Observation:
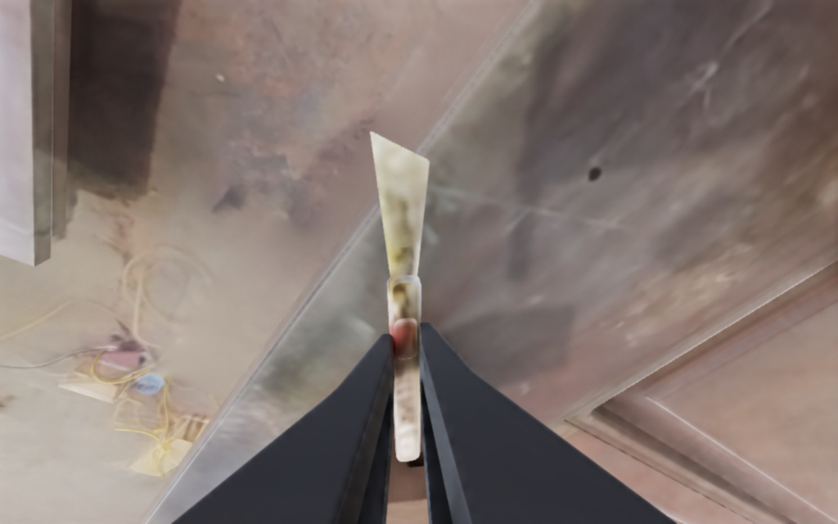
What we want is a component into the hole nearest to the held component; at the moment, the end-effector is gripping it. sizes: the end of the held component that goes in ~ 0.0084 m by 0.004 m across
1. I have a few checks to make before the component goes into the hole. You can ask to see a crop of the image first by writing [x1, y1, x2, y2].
[300, 334, 490, 524]
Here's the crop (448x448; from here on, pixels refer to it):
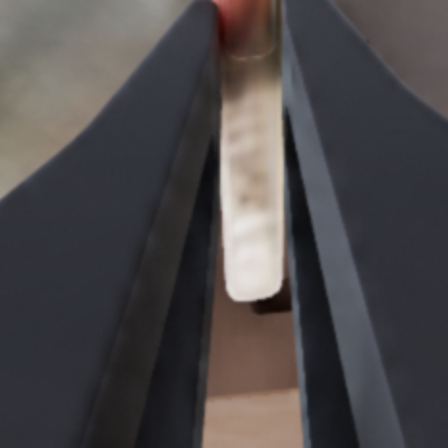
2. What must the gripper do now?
Tilt the component's back end 8° to the left, pivoting on its leading end. Twist it 7° clockwise, as seen from its back end. Shift the component 3.6 mm to the right and 8.3 mm further from the camera. Then guide it straight in.
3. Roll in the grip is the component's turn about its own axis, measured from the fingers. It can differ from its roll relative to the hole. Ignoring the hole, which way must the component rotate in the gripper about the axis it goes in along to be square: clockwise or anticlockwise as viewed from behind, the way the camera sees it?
clockwise
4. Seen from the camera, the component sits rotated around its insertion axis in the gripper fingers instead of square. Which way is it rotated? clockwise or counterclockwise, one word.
counterclockwise
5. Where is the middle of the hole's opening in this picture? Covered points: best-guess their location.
(278, 295)
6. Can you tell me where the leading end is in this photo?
(254, 290)
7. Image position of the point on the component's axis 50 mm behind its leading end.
(247, 42)
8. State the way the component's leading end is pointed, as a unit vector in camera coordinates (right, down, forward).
[0.00, 0.88, 0.48]
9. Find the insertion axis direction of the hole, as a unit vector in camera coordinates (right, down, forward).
[0.13, 0.84, 0.52]
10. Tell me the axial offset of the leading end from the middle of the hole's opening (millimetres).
19.3 mm
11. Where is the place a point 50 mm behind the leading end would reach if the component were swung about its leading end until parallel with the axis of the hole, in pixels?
(190, 61)
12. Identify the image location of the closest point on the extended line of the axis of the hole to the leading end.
(262, 231)
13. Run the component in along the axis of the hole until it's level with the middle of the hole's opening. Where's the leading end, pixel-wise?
(271, 352)
